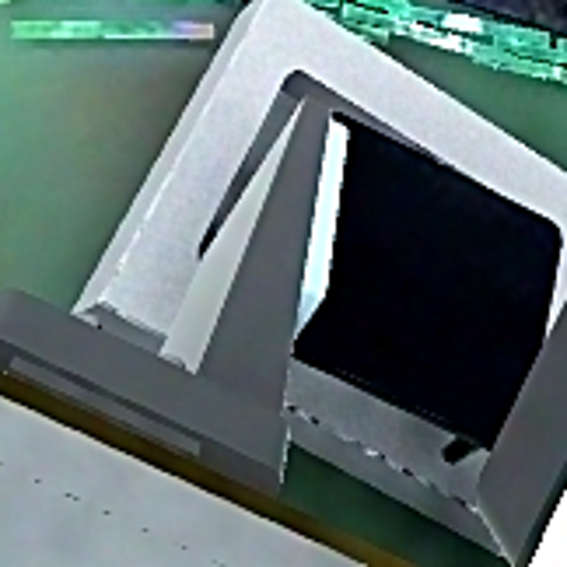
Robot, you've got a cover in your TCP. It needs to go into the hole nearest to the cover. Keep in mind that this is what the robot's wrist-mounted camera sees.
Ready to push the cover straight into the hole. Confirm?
No. Swing the cover's back end 15° down in the image and 3° toward the camera, pivoting on its leading end. Shift the cover 14.2 mm up in the image and 8.3 mm away from the camera. Then push it straight in.
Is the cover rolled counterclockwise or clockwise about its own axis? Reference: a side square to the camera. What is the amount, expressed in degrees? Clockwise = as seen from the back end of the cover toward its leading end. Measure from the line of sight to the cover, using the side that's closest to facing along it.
counterclockwise, 23°
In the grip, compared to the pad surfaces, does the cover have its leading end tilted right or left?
right
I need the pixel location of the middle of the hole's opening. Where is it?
(360, 226)
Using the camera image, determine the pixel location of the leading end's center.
(370, 319)
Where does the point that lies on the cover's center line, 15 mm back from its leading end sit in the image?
(410, 277)
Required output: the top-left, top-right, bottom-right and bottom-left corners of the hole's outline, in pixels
(292, 62), (503, 197), (432, 400), (190, 261)
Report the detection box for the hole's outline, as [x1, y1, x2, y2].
[190, 62, 503, 400]
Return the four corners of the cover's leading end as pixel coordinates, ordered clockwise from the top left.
(290, 184), (499, 288), (458, 468), (220, 354)
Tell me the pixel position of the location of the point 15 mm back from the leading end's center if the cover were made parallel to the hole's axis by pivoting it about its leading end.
(417, 304)
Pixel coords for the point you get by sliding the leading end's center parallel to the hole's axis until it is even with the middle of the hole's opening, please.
(347, 326)
